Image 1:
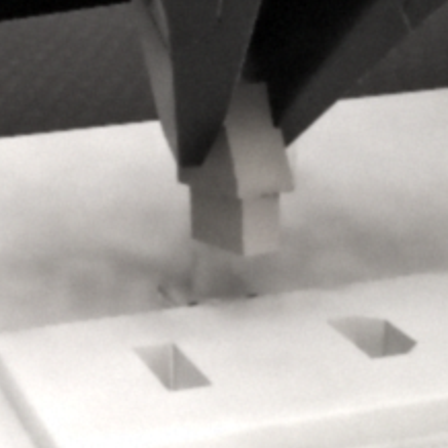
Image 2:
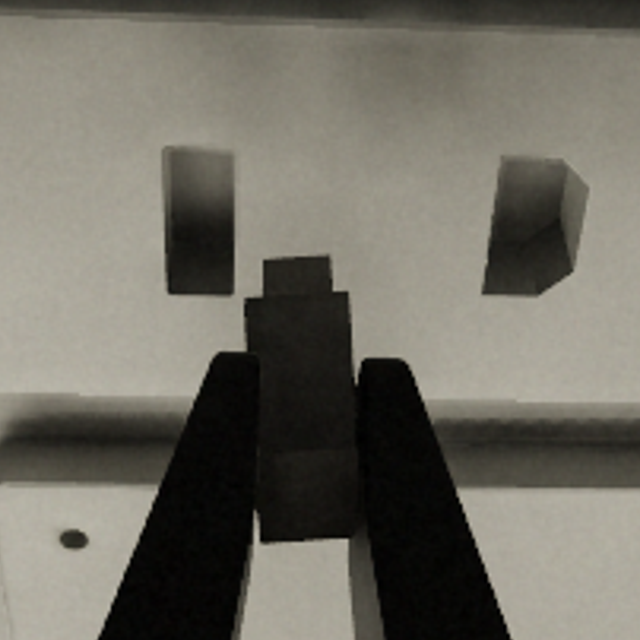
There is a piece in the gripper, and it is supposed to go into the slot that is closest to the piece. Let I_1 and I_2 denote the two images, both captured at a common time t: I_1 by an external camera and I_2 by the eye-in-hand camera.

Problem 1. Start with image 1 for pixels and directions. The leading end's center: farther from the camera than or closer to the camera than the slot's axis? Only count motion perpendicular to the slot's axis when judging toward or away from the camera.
farther
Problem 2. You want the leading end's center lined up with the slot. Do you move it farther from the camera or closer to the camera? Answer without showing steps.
closer
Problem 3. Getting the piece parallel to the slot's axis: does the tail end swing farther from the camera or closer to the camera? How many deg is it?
closer, 7°
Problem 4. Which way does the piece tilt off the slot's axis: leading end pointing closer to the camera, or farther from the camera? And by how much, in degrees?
closer, 7°
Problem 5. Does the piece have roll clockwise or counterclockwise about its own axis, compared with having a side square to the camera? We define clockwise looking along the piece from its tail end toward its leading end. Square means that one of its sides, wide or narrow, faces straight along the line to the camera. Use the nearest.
counterclockwise
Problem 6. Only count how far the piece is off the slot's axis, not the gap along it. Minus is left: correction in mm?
-10 mm
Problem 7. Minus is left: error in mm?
10 mm
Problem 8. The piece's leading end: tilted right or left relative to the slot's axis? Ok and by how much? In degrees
right, 3°
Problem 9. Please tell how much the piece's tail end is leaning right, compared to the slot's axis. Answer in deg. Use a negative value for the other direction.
-3
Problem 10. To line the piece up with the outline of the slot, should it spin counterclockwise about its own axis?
no
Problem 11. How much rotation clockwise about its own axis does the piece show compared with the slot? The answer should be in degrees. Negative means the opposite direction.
-6
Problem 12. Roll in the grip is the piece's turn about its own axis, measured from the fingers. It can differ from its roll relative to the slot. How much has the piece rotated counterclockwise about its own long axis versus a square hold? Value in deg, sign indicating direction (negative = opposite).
7
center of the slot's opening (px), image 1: [170, 364]
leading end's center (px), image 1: [234, 244]
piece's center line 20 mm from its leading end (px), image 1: [230, 120]
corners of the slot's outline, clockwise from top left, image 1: [130, 346], [172, 340], [213, 384], [169, 391]
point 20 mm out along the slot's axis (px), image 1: [171, 251]
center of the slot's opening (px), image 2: [199, 224]
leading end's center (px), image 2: [303, 338]
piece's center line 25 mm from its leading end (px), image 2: [307, 491]
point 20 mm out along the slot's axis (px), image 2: [191, 341]
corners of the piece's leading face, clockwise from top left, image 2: [262, 259], [330, 254], [341, 412], [278, 416]
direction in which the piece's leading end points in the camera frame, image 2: [-0.05, -0.57, 0.82]
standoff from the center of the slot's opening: 20 mm
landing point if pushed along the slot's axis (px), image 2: [301, 224]
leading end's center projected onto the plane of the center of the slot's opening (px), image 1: [232, 354]
